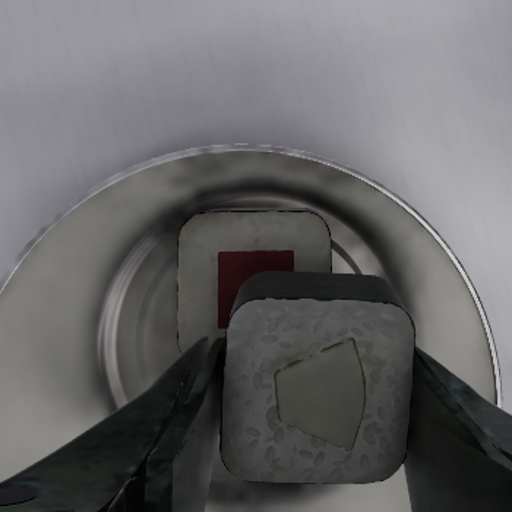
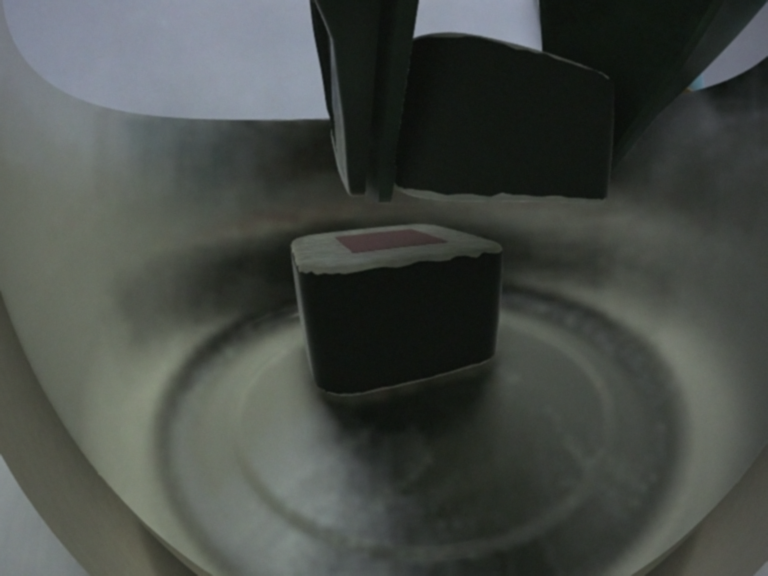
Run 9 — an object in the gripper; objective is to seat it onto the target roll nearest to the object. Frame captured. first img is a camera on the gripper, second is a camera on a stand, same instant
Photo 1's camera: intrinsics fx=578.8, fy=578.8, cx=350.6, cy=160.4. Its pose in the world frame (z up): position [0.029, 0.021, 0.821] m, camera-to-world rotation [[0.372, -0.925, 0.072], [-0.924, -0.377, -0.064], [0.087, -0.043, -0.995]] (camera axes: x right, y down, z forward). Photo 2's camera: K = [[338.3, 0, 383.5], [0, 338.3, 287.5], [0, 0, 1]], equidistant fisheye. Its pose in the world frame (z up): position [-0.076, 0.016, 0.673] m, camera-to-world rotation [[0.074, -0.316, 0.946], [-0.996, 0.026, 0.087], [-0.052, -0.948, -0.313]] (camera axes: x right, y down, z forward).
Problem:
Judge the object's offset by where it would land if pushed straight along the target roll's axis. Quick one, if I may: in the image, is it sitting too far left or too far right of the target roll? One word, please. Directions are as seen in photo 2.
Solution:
right
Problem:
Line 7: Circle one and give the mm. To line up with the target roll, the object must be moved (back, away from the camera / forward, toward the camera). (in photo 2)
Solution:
Back, away from the camera, 5.7 mm
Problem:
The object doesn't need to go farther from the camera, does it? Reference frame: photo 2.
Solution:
Yes, it does.
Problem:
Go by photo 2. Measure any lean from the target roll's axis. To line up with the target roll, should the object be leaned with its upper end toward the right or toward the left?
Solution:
Its upper end should be leaned toward the left.
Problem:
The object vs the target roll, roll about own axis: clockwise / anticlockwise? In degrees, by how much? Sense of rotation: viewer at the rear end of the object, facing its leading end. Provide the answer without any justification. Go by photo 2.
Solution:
4° clockwise
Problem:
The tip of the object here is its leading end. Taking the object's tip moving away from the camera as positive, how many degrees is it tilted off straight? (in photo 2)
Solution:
5°
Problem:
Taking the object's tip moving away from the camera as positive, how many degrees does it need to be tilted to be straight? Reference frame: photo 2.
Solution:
-5°
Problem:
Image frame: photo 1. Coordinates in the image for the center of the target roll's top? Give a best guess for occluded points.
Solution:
(254, 288)
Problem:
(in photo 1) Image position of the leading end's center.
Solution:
(315, 350)
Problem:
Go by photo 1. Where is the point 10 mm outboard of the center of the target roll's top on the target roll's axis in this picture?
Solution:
(251, 295)
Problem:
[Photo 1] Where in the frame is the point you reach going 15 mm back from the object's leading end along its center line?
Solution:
(317, 376)
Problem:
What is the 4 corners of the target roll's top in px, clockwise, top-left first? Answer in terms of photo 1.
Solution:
(175, 211), (331, 209), (332, 364), (175, 369)
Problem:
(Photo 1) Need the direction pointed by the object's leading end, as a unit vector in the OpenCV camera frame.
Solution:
[-0.09, -0.06, 0.99]
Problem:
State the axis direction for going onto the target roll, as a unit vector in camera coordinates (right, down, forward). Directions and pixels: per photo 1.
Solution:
[-0.09, 0.04, 1.00]
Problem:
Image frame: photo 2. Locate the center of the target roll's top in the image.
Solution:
(384, 238)
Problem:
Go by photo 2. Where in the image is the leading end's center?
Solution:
(480, 185)
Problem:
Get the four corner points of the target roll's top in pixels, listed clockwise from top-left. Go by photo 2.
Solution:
(287, 236), (428, 221), (520, 246), (297, 274)
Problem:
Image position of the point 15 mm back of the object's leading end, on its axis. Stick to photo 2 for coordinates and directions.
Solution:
(482, 111)
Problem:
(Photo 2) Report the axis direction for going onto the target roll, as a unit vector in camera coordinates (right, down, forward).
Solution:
[0.05, 0.95, 0.31]
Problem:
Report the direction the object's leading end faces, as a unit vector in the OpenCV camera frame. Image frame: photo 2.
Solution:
[0.01, 0.91, 0.41]
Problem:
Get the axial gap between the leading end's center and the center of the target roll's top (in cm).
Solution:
1.18
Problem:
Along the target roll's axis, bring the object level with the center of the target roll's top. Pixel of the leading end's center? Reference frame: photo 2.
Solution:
(480, 242)
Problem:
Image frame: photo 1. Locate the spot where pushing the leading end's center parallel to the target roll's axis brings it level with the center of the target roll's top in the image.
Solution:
(314, 338)
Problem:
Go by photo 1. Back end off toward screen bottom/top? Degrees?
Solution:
Toward screen bottom, 6°
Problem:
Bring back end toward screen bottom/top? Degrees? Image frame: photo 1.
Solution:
Toward screen top, 6°
